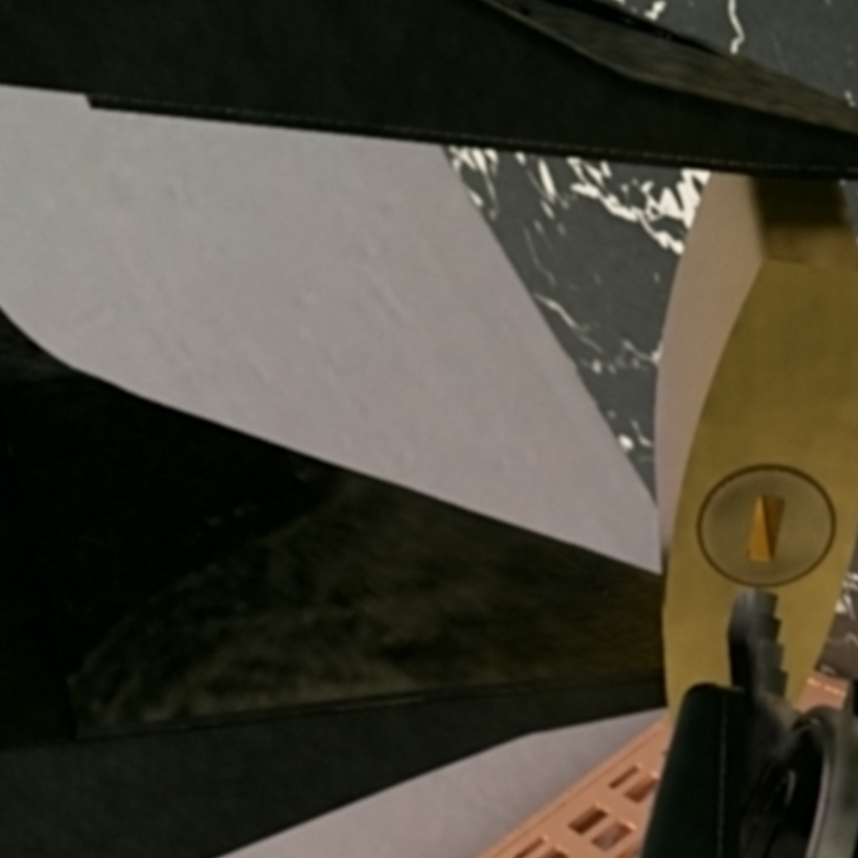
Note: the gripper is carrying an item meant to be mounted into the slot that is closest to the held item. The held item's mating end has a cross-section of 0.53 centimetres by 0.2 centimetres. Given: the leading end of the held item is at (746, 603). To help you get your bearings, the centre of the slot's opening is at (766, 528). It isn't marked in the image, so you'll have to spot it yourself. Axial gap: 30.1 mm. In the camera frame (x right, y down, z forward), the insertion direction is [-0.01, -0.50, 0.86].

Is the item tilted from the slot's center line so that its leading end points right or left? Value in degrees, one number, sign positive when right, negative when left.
0
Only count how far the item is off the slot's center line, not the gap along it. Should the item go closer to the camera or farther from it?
Farther
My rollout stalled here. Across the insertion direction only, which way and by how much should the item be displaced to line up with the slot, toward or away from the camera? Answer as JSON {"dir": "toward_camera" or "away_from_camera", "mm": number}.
{"dir": "away_from_camera", "mm": 10}
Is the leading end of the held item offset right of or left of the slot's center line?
left
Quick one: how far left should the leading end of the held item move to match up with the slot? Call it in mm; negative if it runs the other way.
-2
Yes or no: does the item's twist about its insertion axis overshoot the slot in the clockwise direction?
Yes
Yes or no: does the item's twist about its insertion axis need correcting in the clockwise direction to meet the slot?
No
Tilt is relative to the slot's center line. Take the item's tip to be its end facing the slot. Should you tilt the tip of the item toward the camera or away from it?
toward
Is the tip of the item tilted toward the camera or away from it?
away
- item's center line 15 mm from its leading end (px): (758, 712)
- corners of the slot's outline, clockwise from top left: (758, 493), (786, 496), (774, 561), (746, 558)
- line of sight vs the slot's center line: 28 degrees
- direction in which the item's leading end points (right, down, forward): [0.00, -0.46, 0.89]
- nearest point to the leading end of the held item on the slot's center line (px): (796, 722)
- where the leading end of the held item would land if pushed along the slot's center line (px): (723, 421)
